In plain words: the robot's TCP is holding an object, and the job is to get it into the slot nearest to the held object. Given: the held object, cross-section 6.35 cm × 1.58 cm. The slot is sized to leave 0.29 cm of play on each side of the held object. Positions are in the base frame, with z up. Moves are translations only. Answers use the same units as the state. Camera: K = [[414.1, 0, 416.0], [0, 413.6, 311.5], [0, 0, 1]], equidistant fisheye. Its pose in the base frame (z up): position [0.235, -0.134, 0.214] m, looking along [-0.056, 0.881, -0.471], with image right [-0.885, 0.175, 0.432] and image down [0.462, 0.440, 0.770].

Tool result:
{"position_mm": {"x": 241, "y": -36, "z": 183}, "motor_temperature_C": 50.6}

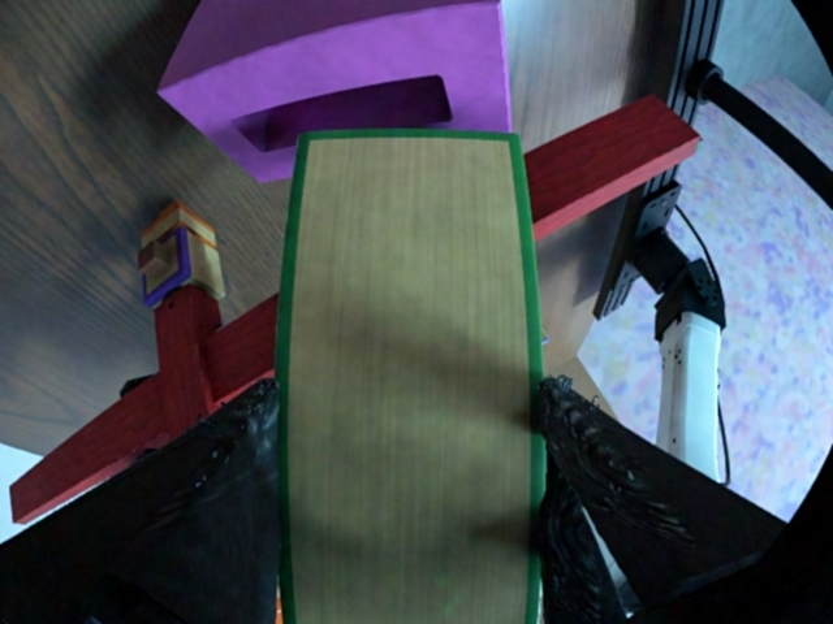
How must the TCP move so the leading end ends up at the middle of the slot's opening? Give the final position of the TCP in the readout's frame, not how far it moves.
{"x": 256, "y": -43, "z": 164}
